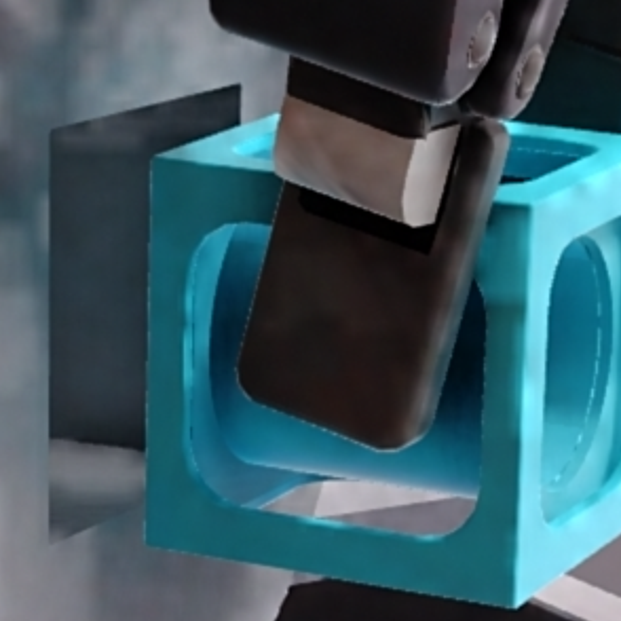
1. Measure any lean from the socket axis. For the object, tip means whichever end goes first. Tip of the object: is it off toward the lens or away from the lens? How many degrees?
Toward the lens, 2°
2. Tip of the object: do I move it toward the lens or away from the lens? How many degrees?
Away from the lens, 2°
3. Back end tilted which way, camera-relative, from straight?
Away from the camera.
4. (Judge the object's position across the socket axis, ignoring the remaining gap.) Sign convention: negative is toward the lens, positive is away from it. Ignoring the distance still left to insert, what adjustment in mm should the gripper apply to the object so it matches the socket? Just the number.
-9.3
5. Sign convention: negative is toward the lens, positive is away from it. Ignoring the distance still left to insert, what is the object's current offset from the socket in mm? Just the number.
9.3
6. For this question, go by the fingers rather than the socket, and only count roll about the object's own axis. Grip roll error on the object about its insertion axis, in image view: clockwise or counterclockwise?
counterclockwise
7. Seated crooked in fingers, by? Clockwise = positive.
-2°
